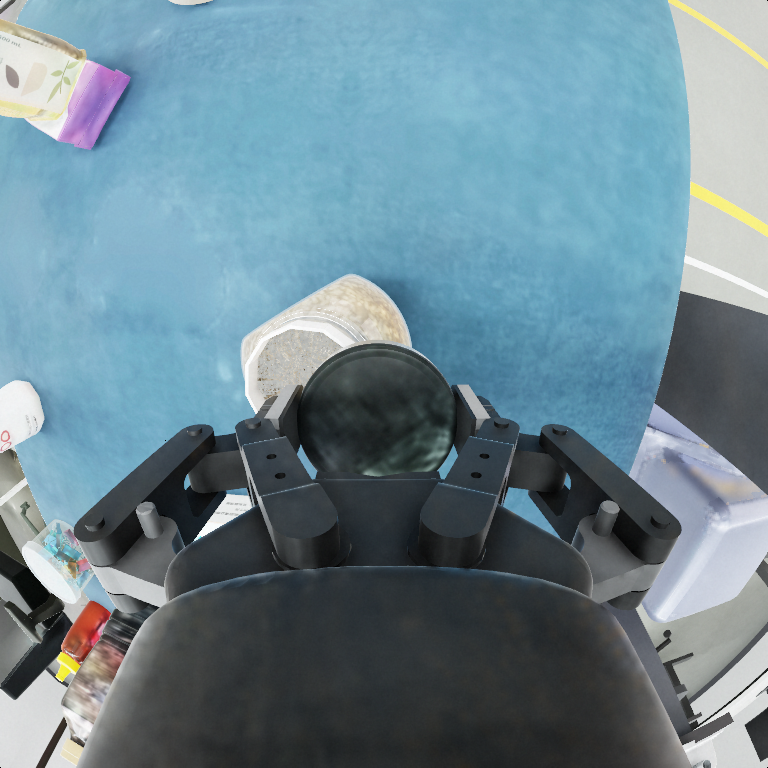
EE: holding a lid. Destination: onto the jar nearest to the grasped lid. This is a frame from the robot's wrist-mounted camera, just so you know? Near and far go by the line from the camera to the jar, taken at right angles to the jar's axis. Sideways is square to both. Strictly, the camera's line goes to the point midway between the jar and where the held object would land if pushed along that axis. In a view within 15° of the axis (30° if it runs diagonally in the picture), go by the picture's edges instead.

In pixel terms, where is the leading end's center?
[377, 414]
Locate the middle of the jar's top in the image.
[302, 388]
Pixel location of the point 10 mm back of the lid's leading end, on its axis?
[377, 421]
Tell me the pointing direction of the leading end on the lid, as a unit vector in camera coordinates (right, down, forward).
[-0.02, -0.22, 0.98]
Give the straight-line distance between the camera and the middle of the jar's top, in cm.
16.5 cm
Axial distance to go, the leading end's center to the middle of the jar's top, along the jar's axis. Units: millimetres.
6 mm
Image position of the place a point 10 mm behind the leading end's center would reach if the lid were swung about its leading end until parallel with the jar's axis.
[375, 425]
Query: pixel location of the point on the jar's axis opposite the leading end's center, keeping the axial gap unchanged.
[299, 394]
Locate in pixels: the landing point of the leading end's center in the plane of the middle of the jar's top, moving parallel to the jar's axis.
[377, 408]
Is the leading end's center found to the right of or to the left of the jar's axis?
Right
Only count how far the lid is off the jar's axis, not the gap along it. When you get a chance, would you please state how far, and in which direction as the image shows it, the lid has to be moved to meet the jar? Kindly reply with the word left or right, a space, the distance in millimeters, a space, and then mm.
left 34 mm
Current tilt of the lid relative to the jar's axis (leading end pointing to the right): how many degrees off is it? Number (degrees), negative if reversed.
-1
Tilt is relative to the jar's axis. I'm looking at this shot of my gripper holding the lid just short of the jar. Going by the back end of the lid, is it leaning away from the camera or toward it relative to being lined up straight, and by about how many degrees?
Toward the camera, 9°
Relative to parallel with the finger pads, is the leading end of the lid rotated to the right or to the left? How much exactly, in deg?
0 deg
